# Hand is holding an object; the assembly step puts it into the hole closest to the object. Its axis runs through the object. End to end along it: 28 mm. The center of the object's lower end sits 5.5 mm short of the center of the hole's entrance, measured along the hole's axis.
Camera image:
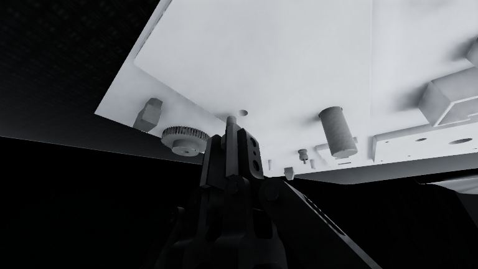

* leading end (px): [231, 119]
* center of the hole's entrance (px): [242, 113]
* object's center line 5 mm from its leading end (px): [231, 123]
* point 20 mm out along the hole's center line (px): [242, 134]
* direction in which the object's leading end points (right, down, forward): [0.03, -0.78, 0.63]
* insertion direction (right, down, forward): [0.02, -0.88, 0.47]
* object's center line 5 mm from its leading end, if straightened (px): [231, 124]
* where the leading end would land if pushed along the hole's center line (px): [231, 113]
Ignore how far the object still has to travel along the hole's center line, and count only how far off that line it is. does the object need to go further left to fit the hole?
no
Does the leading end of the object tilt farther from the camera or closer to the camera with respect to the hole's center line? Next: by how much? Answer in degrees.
Hard to tell from this view: somewhere between 11° closer and 20° farther. A closer look or another angle would help.
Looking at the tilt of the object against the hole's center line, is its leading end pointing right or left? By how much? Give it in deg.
Unclear from this view: somewhere between 4° left and 24° right. A closer look or another angle would help.
